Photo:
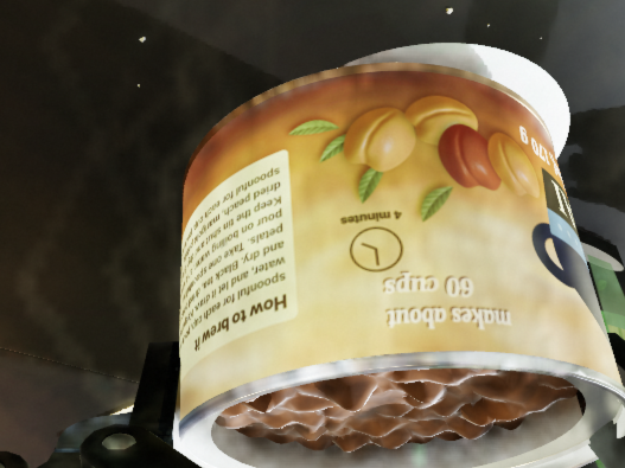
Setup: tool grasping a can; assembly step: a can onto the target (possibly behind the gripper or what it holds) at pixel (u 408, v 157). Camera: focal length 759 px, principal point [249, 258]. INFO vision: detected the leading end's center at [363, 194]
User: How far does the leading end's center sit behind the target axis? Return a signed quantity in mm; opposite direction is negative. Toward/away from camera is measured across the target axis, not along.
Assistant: 1.1
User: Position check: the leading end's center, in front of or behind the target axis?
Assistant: behind
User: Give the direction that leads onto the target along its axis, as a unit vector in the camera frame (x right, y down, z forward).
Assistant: [-0.03, -0.86, 0.51]
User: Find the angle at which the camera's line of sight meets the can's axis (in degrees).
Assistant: 54.9
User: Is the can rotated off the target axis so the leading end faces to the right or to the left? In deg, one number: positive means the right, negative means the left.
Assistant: 0.5
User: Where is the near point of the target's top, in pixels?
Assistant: [396, 46]
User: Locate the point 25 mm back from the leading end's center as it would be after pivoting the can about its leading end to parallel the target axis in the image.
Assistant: [375, 287]
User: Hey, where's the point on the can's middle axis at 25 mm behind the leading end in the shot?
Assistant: [374, 287]
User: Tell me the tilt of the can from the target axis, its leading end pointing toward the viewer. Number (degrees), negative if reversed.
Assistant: -0.4
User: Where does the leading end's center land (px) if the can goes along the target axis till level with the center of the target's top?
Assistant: [360, 169]
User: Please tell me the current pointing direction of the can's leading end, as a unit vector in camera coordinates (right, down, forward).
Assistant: [-0.02, -0.86, 0.52]
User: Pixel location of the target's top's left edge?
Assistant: [259, 183]
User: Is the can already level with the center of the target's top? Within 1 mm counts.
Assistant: no
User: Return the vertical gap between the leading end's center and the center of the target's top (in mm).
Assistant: 7.3
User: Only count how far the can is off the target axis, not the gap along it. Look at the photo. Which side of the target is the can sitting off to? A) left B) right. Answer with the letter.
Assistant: A
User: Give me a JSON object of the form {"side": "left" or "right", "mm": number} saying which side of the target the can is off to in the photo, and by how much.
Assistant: {"side": "left", "mm": 11.6}
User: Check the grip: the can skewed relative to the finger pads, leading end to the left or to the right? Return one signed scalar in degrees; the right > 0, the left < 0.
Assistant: 0.5
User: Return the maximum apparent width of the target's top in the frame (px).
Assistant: 318
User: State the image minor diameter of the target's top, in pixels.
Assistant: 186
